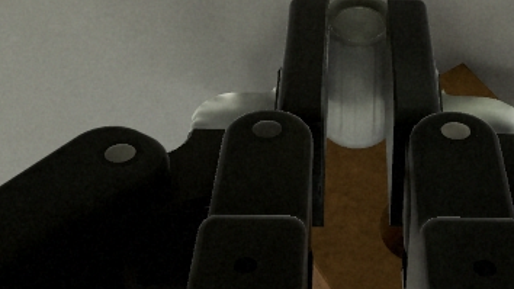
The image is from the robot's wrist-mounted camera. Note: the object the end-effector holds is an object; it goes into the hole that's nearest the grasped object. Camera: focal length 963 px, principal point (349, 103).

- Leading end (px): (356, 120)
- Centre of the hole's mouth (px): (424, 224)
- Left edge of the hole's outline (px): (379, 229)
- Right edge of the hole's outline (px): (468, 219)
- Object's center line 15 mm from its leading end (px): (357, 69)
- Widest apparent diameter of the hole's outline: 90 px
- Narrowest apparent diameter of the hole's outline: 76 px
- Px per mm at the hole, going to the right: 4.6
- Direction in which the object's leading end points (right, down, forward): [-0.01, 0.65, 0.76]
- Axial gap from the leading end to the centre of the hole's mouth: 31.5 mm
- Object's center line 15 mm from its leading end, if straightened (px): (348, 70)
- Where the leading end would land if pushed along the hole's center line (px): (371, 209)
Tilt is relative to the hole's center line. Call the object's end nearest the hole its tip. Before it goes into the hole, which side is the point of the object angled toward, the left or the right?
It's angled toward the left.
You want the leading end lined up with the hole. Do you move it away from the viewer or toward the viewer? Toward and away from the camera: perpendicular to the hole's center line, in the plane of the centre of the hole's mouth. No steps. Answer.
Toward
